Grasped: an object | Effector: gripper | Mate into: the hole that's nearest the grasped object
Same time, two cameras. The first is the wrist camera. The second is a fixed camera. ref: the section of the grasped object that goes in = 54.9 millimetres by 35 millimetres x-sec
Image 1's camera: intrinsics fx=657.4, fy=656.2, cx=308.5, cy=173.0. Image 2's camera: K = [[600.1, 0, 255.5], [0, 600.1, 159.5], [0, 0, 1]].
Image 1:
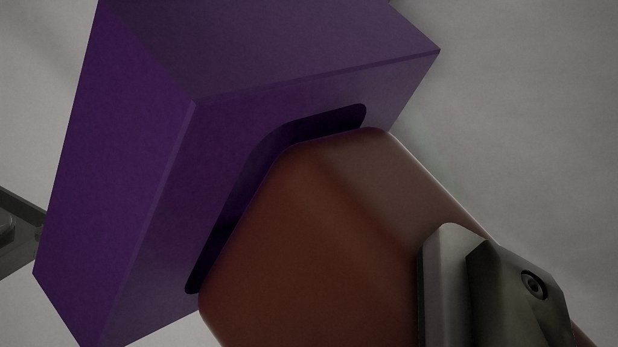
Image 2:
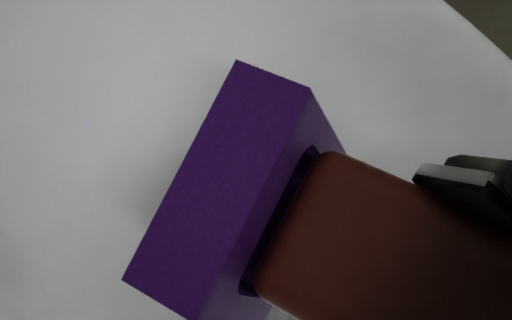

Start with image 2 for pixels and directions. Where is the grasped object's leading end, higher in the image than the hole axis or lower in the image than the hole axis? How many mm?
1.6 mm higher

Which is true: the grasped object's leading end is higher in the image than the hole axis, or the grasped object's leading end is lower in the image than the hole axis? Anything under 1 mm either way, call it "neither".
Higher

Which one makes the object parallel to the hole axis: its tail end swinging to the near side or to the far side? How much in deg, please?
1° to the far side

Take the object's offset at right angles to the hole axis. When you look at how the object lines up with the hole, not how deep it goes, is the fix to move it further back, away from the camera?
Yes

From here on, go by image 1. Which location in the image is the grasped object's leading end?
(277,208)

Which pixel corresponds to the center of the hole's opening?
(274,203)

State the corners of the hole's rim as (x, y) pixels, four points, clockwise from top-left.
(261,129), (377,97), (282,253), (175,303)

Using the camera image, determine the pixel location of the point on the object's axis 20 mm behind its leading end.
(333,276)

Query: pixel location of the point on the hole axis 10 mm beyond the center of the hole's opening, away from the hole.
(301,235)

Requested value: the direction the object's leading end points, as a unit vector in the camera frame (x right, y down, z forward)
[-0.61, -0.70, 0.36]

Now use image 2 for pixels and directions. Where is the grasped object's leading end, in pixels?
(291,221)

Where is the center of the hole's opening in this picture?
(285,224)

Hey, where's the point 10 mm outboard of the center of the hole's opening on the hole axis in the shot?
(310,236)

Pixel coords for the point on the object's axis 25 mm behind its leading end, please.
(355,254)

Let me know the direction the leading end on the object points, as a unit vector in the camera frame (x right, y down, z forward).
[-0.83, -0.39, 0.40]

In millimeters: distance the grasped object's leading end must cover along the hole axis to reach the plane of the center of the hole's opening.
2.2 mm

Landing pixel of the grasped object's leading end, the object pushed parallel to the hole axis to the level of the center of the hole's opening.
(285,219)

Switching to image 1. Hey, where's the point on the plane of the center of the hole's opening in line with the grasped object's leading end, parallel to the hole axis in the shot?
(271,201)

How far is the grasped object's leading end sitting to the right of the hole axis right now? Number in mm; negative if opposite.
-0.1

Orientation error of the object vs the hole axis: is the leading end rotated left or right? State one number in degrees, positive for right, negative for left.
+2

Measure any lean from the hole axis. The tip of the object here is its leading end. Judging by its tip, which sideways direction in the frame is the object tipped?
Right
